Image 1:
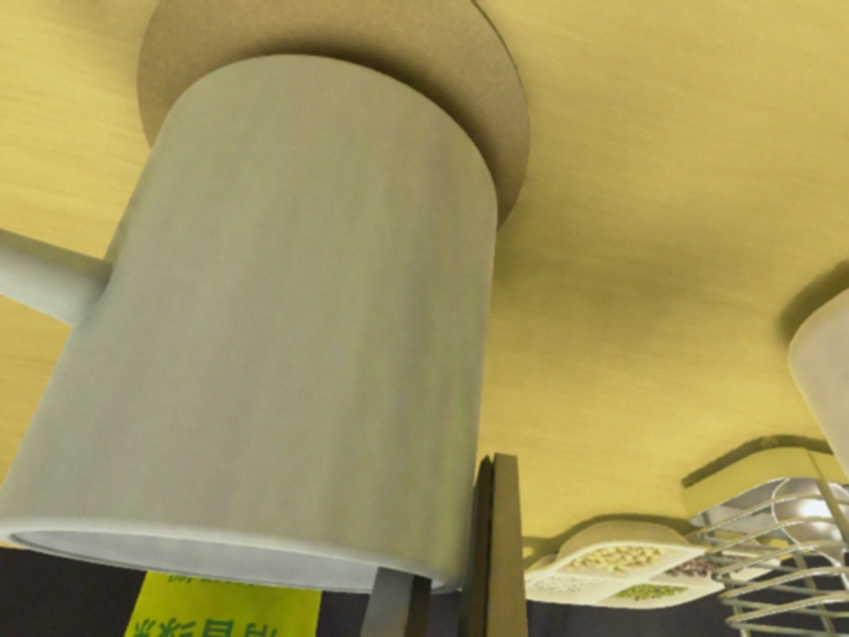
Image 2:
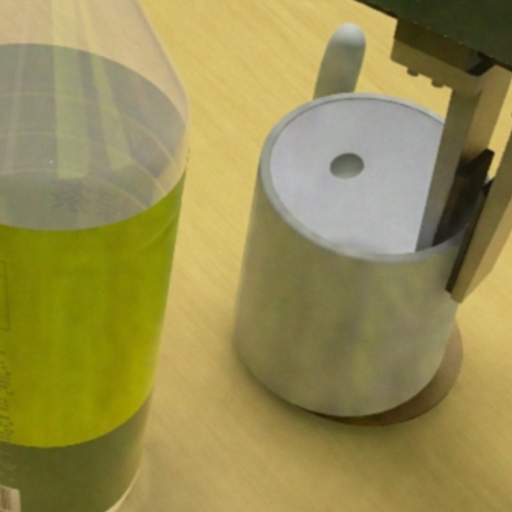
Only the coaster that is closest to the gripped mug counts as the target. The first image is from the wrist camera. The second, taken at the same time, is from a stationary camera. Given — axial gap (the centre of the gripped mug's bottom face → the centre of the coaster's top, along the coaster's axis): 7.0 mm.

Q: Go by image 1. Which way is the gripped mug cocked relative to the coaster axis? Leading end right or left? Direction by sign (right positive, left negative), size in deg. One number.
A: 0

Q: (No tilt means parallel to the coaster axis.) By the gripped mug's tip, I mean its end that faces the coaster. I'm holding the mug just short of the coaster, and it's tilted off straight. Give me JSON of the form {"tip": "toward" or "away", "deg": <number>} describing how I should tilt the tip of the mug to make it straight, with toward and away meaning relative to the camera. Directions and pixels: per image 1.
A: {"tip": "away", "deg": 8}

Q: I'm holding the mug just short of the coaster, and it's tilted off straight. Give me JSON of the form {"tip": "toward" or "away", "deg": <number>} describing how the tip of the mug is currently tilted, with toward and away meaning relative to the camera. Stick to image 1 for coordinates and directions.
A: {"tip": "toward", "deg": 8}

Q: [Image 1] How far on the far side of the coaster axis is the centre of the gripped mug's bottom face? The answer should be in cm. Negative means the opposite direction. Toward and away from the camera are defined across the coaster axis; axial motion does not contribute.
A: 1.1

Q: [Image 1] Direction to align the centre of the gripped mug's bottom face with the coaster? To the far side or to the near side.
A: near side
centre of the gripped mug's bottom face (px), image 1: (334, 210)
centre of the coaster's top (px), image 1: (339, 162)
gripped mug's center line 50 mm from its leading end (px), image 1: (294, 373)
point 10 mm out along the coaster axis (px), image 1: (333, 184)
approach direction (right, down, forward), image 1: [0.03, -0.76, 0.65]
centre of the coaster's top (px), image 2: (351, 324)
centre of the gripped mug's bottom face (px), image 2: (339, 325)
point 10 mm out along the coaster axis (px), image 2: (357, 309)
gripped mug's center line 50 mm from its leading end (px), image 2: (358, 247)
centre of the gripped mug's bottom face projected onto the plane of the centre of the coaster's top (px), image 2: (335, 335)
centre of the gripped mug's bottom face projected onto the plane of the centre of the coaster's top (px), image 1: (338, 195)

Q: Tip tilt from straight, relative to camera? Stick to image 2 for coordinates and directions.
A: 7° away from the camera.

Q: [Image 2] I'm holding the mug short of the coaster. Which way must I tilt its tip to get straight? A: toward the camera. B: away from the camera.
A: A
